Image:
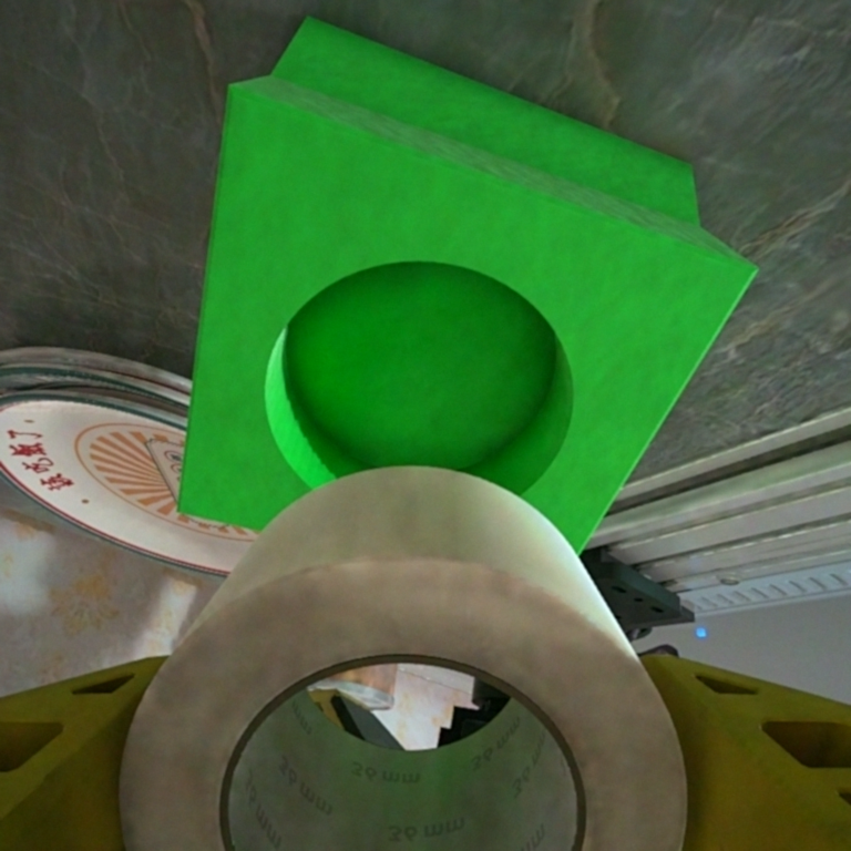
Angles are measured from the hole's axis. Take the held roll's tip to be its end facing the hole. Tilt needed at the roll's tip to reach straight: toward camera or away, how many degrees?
Toward, 21°
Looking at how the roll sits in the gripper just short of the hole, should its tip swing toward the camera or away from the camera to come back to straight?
Its tip should swing 21° toward the camera.
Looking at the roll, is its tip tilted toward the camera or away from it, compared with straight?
away
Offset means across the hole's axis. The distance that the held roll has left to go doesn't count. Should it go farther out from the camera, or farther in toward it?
Farther in toward the camera, 21.0 mm.
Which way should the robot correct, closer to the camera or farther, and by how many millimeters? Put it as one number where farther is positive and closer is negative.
-21.0 mm
